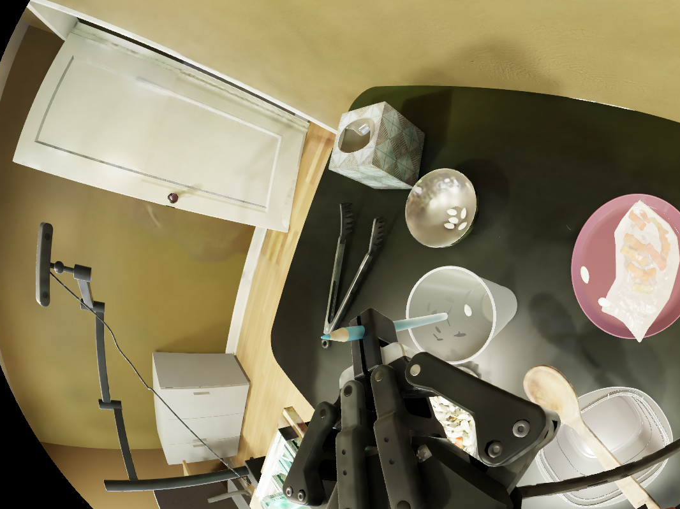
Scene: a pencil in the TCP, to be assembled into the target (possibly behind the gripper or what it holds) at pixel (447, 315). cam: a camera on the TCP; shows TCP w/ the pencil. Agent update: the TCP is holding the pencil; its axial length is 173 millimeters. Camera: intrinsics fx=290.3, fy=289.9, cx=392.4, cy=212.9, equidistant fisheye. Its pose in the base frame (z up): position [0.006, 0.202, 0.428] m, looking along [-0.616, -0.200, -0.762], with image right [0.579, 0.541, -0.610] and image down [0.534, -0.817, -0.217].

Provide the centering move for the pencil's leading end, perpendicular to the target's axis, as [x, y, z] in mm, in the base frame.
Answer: [0.1, 0.1, 0.0]
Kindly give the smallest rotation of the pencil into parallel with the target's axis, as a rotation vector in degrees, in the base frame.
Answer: [8, -7, 0]
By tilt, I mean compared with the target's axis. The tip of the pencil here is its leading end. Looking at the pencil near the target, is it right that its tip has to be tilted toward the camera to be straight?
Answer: Yes
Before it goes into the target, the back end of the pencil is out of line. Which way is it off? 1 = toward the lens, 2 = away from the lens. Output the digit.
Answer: 1
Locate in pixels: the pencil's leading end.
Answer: [444, 316]
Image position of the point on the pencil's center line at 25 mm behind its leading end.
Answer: [436, 318]
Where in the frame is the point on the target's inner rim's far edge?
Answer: [408, 322]
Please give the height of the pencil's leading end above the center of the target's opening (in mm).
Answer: 5.5 mm
